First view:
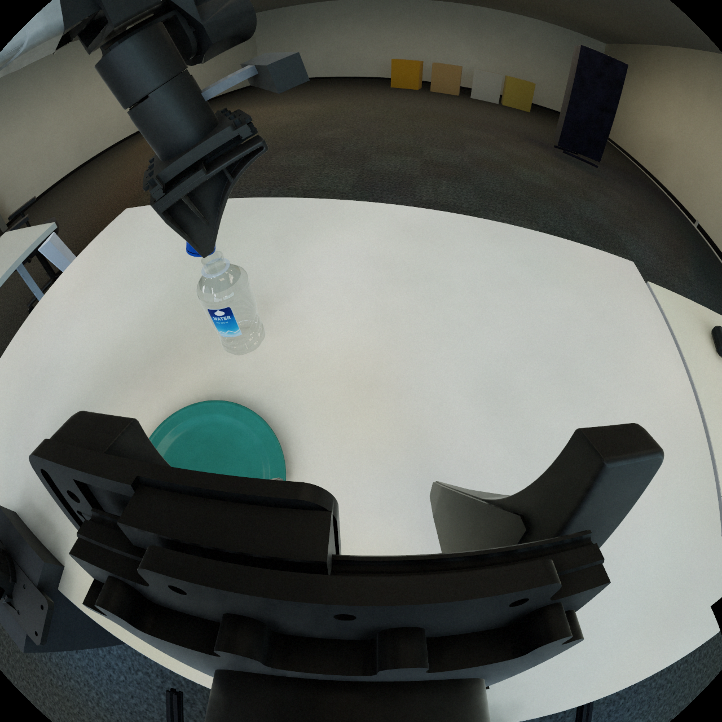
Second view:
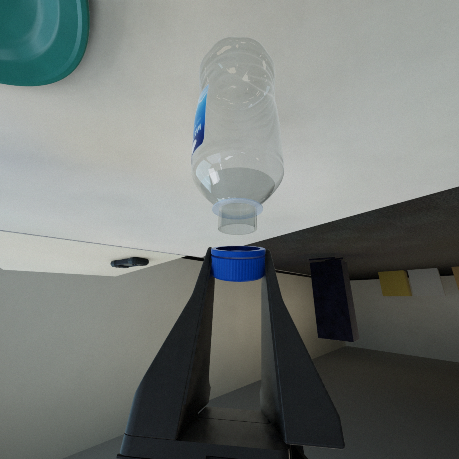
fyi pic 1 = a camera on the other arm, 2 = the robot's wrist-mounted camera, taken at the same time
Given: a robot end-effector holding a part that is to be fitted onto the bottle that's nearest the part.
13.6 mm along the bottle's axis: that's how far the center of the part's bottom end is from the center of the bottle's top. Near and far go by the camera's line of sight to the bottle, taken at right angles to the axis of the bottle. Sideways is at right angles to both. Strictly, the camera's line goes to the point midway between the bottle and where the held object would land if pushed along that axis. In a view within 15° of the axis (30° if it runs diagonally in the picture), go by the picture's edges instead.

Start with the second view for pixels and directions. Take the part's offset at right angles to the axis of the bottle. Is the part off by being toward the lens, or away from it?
Toward the lens, 8 mm.
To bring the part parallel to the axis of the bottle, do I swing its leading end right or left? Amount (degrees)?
0°
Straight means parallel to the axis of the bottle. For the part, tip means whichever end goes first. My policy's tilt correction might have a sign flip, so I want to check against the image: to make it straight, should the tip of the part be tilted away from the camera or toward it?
The tip should be tilted away from the camera.
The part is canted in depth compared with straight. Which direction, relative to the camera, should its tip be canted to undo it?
Away from the camera
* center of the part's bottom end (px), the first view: (200, 249)
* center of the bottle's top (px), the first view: (211, 257)
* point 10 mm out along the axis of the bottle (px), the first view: (209, 249)
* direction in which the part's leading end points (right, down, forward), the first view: [-0.29, 0.67, 0.68]
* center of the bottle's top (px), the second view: (237, 229)
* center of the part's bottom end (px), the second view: (238, 248)
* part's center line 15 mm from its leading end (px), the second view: (238, 274)
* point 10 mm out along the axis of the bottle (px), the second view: (237, 245)
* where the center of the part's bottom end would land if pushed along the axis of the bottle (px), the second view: (238, 225)
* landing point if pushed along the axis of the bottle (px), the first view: (204, 260)
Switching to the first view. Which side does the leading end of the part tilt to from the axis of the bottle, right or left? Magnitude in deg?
left, 19°
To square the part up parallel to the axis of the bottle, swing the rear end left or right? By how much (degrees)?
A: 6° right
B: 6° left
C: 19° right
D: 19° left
D
